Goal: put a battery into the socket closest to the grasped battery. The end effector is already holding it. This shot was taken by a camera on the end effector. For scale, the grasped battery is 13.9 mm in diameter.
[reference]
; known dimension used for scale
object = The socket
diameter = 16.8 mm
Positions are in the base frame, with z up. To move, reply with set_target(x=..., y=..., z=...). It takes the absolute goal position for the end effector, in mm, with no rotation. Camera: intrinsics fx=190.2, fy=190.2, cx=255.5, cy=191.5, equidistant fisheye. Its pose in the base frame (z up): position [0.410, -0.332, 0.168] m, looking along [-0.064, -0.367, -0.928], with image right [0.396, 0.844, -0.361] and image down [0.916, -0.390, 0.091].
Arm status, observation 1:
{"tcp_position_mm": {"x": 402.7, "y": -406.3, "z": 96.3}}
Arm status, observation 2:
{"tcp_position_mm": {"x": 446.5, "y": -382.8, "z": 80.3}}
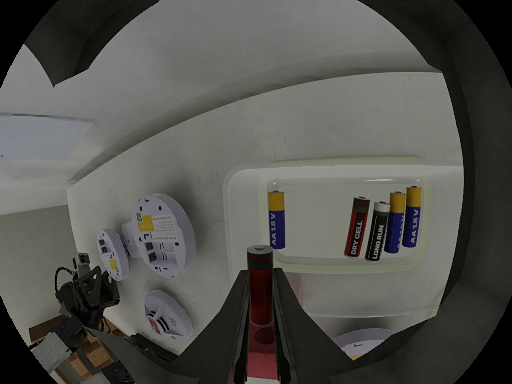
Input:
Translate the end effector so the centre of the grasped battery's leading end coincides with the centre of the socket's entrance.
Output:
set_target(x=458.6, y=-383.2, z=82.8)
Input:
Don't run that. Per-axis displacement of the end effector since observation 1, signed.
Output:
{"x": 43.8, "y": 23.5, "z": -16.0}
